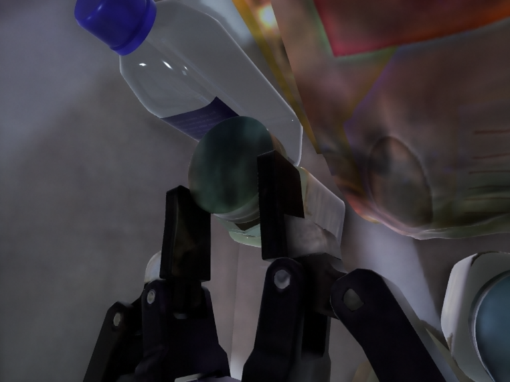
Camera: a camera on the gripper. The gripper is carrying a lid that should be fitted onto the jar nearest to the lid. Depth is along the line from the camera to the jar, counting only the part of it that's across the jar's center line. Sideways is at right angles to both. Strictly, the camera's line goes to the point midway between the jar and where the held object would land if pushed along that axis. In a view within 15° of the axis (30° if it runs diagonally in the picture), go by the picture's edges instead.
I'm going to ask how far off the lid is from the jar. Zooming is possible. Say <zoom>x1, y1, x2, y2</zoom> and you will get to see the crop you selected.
<zoom>170, 80, 370, 280</zoom>
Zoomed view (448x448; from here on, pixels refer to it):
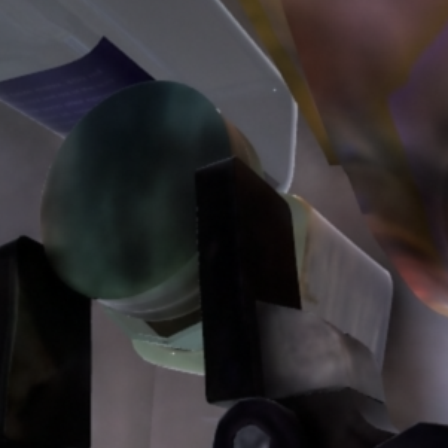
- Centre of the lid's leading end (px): (168, 213)
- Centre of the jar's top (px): (164, 257)
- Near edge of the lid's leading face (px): (254, 253)
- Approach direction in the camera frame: [0.51, 0.25, 0.82]
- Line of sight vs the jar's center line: 37°
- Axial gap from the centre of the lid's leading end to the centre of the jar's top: 10.3 mm
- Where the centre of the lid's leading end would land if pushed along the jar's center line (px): (193, 227)
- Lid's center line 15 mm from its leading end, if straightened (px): (124, 190)
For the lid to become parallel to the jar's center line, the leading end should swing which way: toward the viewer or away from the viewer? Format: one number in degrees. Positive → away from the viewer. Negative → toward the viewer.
0
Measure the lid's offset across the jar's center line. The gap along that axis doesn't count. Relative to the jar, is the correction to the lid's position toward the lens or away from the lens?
Away from the lens
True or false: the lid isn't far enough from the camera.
True
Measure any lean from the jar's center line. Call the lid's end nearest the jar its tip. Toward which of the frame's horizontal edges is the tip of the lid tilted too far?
Toward the bottom edge
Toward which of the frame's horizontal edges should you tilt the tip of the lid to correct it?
Toward the top edge
